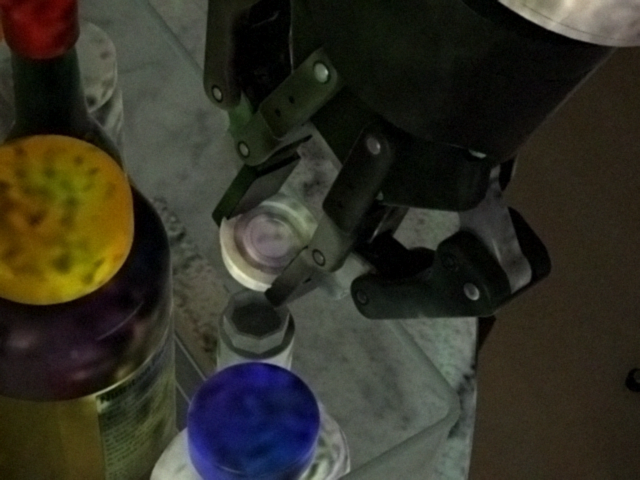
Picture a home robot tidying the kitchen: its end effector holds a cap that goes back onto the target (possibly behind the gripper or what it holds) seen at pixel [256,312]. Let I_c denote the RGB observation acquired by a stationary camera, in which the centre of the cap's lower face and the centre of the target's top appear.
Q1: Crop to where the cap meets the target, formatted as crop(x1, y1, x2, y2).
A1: crop(170, 160, 350, 340)
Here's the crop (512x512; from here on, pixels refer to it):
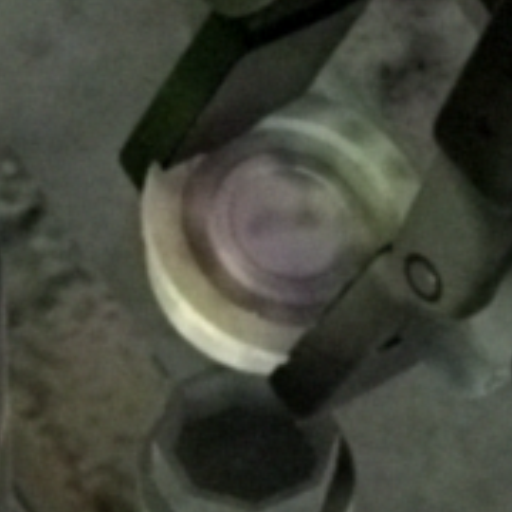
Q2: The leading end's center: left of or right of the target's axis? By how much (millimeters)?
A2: Right, 0.2 mm
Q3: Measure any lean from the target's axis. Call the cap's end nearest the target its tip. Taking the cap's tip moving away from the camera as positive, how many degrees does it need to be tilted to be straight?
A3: -10°
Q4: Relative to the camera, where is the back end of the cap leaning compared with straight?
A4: Toward the camera
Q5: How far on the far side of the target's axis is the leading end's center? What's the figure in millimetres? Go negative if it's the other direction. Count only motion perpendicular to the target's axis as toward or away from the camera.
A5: 1.0
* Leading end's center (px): (261, 265)
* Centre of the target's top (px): (247, 433)
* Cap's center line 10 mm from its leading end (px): (284, 231)
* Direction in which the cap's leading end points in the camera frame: [-0.31, 0.41, 0.86]
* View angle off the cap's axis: 29 deg
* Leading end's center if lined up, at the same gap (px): (259, 272)
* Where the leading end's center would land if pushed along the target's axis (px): (249, 426)
